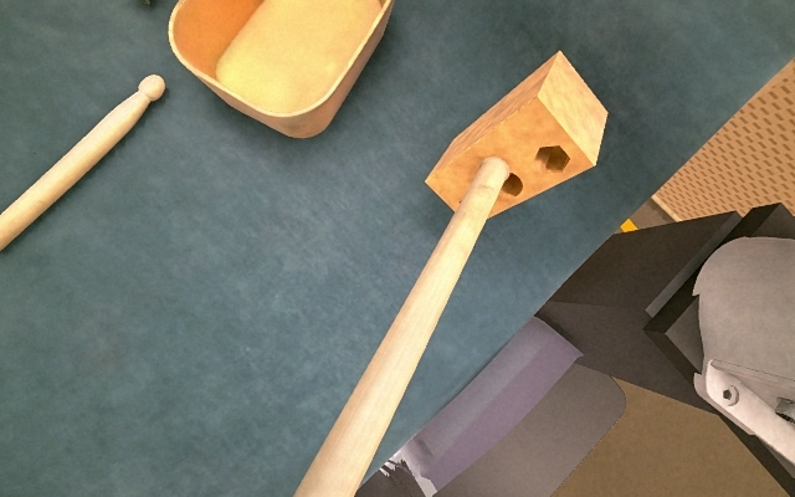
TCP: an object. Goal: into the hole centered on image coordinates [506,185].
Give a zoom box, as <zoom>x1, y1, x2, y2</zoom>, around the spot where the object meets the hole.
<zoom>380, 110, 530, 260</zoom>
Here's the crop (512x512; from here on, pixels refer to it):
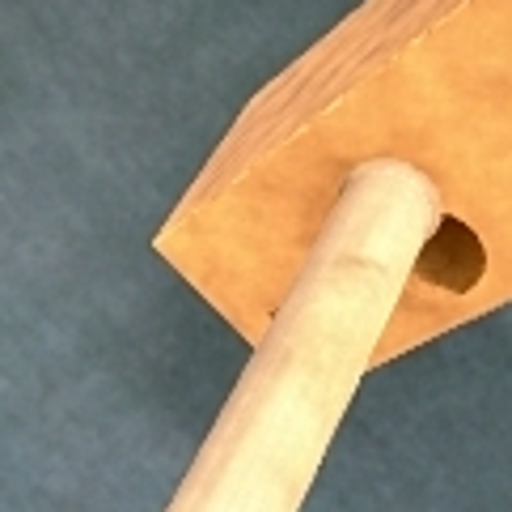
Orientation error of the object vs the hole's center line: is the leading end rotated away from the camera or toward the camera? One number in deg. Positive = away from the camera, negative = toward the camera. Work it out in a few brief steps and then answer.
Leading end at [388, 205]
50 mm back along its center line: [280, 413]
If it were straight, that would be at [281, 413]
The difference has a component of 0.6 px away from the camera
At about 4.87 px/mm, that's 0.6 / 4.87 = 0.1 mm
Its tail end leans asin(0.1 / 50) = 0° that way
So: 0
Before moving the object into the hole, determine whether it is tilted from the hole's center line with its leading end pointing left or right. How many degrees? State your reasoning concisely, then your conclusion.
Leading end at [388, 205]
50 mm back along its center line: [280, 413]
If it were straight, that would be at [281, 413]
The difference has a component of 0.8 px left
At about 7.32 px/mm, that's 0.8 / 7.32 = 0.1 mm
Its tail end leans asin(0.1 / 50) = 0° that way
So: 0°
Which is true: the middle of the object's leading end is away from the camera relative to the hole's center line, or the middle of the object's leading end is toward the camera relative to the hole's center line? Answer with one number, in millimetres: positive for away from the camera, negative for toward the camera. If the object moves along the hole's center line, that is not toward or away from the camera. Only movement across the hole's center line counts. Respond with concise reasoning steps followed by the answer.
Leading end at [388, 205], hole at [431, 256]
Gap along the axis ≈ 1.8 mm
Pushed straight in, it lands at [391, 198]
Its miss has a component of 37.2 px toward the camera
Scale that way ≈ 5.04 px/mm
Offset = 37.2 / 5.04 = 7.4 mm
So: -7.4
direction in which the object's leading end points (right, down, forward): [0.46, -0.70, 0.55]
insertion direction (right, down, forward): [0.46, -0.70, 0.55]
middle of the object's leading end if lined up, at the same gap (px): [428, 262]
